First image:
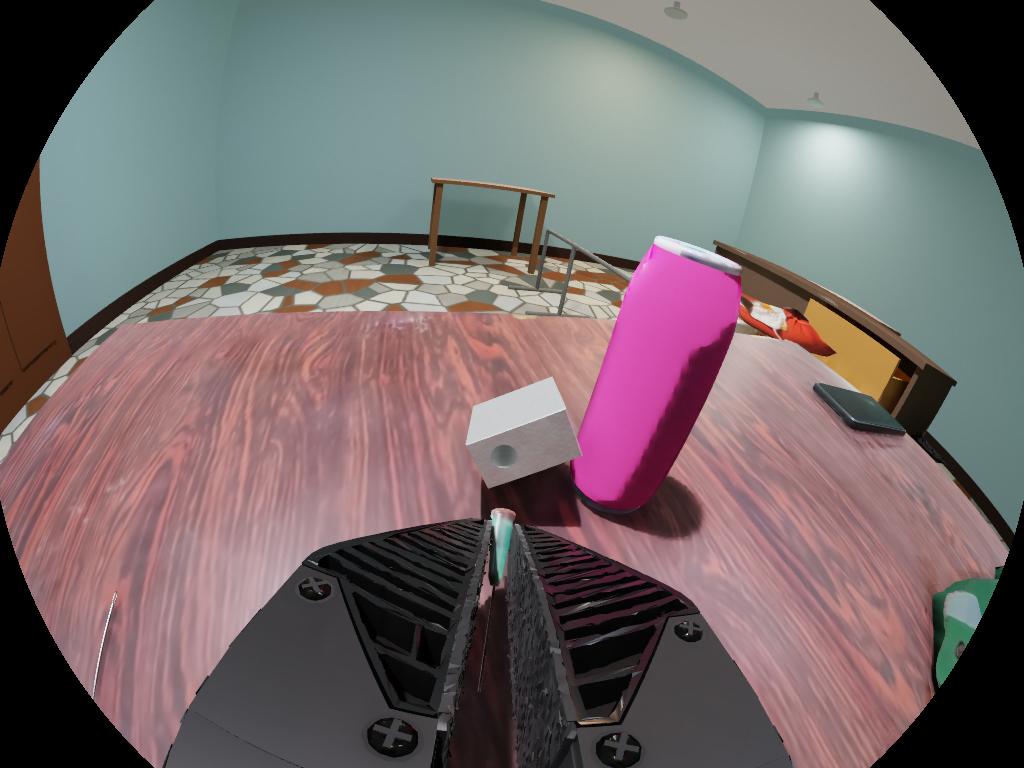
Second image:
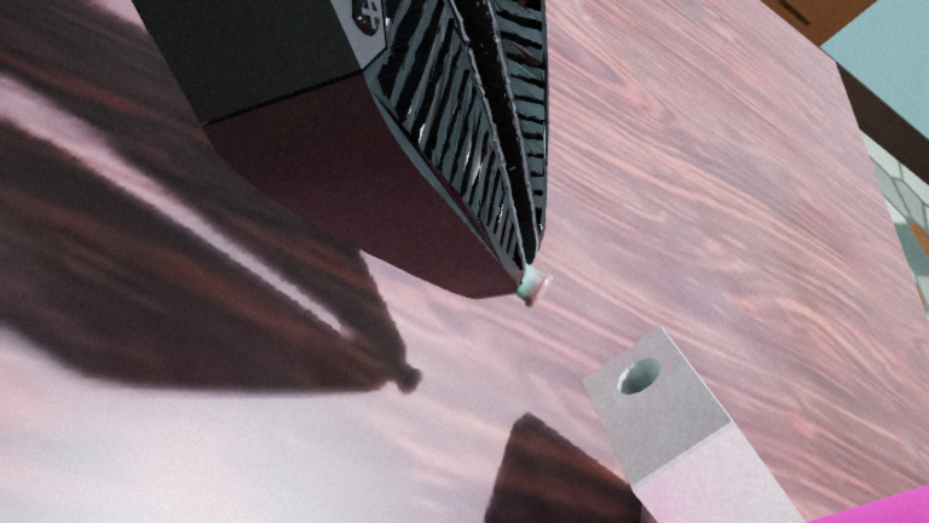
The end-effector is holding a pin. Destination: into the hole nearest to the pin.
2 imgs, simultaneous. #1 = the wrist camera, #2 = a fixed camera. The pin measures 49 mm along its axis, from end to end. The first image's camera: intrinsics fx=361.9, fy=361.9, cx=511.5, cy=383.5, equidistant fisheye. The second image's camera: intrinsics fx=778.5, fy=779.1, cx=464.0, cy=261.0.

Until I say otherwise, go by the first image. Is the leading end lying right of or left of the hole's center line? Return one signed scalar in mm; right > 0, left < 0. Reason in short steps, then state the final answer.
Leading end at (503, 513), hole at (504, 456)
Gap along the axis ≈ 23.1 mm
Pushed straight in, it lands at (503, 470)
Its miss has a component of 1.2 px left
Scale that way ≈ 3.04 px/mm
Offset = 1.2 / 3.04 = 0.4 mm
=> -0.4
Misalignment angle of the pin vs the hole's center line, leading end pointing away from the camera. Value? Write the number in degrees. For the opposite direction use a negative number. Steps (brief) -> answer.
If it were straight, the pin would be seen about 39° from end-on
It's seen about 64° from end-on
Its tail end leans 64 - 39 = 25° away from the camera, so its leading end points towards the camera
=> -25
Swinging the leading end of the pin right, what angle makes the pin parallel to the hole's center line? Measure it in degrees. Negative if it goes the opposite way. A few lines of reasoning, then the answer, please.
Leading end at (503, 513)
30 mm back along its center line: (489, 618)
If it were straight, that would be at (504, 597)
The difference has a component of 15.5 px left
At about 4.43 px/mm, that's 15.5 / 4.43 = 3.5 mm
Its tail end leans asin(3.5 / 30) = 7° that way, so its leading end points right
=> -7
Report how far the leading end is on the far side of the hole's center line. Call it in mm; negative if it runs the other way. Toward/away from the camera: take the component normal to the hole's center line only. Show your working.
The first image: leading end at (503, 513), hole at (504, 456)
The second image: leading end at (541, 293), hole at (638, 375)
Let g be the gap along the axis, d the offset away from the first image's camera, and s the offset to the right in the first image
s ≈ -0.4 mm
In the first image it looks 16.1 mm out along the axis: 0.49 g + 0.87 d = 16.1
In the second image it looks 20.8 mm out along the axis: 0.84 g + 0.23 d - 0.49 s = 20.8
Solving: g = 23.0 mm, d = 5.5 mm
=> 5.5
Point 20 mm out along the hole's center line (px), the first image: (504, 491)
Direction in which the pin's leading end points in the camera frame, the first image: [0.10, -0.68, 0.73]
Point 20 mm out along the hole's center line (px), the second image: (577, 295)
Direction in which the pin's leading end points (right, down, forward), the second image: [0.83, 0.55, -0.01]
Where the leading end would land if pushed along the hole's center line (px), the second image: (612, 384)
